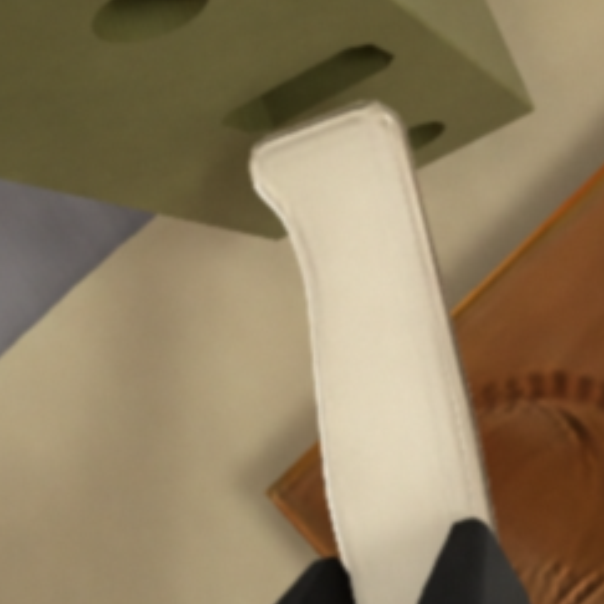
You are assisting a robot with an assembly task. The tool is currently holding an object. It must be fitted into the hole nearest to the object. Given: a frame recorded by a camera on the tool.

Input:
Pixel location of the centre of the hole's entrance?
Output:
(308, 90)

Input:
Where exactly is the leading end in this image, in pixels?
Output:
(323, 124)

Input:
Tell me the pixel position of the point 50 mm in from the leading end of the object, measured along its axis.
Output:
(397, 490)

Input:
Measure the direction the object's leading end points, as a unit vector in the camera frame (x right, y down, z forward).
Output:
[-0.20, -0.91, 0.36]

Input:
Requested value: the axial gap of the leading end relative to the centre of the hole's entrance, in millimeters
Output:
5.5 mm

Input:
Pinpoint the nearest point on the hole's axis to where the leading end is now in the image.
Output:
(322, 125)

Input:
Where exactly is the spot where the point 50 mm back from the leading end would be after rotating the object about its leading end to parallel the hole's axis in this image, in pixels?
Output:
(465, 472)

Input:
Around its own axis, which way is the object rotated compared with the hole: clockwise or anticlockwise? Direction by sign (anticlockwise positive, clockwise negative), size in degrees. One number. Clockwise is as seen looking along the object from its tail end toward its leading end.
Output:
0

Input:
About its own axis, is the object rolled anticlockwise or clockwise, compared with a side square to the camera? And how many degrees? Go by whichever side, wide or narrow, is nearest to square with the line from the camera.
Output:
Anticlockwise, 21°

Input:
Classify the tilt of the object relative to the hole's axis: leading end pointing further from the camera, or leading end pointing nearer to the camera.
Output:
Further

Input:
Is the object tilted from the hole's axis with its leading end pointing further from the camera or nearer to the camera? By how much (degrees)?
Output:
Further, 6°

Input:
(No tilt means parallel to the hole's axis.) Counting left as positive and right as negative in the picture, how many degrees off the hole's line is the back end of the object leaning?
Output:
10°

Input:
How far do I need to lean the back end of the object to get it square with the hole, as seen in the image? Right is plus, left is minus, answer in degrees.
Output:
10°

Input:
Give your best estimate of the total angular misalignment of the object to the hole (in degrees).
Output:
11°
